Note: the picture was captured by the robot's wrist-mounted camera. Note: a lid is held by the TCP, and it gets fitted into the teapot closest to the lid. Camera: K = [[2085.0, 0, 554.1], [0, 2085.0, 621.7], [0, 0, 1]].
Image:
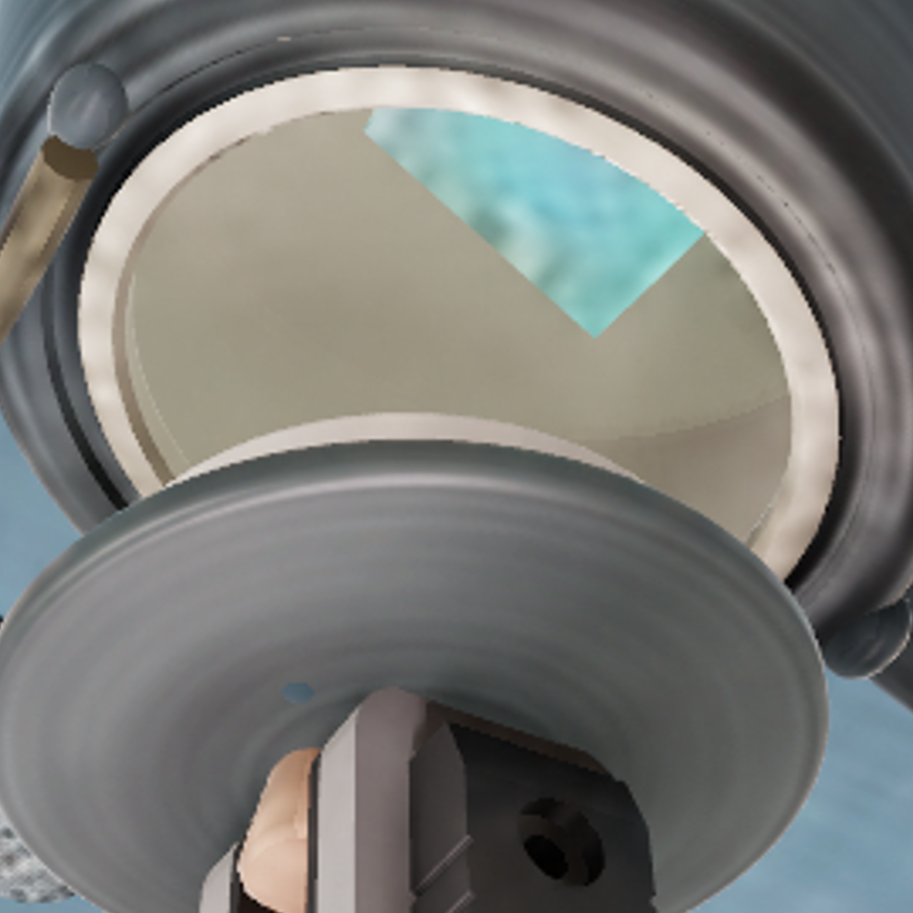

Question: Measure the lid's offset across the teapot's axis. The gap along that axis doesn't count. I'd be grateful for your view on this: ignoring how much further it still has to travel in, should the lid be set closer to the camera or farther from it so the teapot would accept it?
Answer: closer
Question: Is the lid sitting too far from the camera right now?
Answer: Yes
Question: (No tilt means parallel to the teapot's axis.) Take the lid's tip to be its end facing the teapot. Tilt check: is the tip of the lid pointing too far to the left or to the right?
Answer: left
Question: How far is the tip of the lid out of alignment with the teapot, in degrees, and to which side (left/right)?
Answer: 14 degrees, left
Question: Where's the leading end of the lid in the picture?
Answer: [408, 636]
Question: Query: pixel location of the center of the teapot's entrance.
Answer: [451, 416]
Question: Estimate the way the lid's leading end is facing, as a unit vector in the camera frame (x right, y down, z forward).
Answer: [-0.06, -0.76, 0.65]
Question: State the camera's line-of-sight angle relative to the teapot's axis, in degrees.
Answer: 41 deg
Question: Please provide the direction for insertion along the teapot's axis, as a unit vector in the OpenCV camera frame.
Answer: [0.18, -0.69, 0.70]
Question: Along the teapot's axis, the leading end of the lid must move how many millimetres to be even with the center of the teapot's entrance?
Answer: 13 mm
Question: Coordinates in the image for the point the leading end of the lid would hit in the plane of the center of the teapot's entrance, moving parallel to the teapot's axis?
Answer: [444, 525]
